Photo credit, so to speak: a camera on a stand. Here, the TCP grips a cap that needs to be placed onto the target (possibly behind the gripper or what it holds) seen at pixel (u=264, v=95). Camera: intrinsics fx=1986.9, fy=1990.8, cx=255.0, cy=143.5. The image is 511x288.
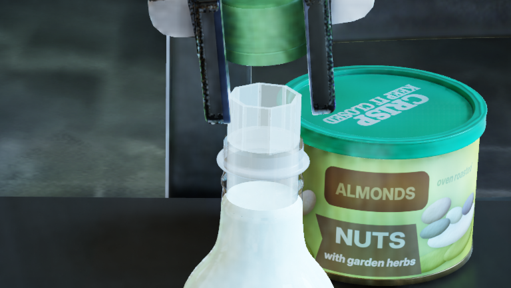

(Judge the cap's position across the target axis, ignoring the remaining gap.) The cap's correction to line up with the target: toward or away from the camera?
Toward

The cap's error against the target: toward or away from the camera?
Away

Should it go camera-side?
Yes.

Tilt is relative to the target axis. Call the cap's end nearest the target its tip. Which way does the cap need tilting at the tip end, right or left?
Left

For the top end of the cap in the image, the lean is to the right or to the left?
left
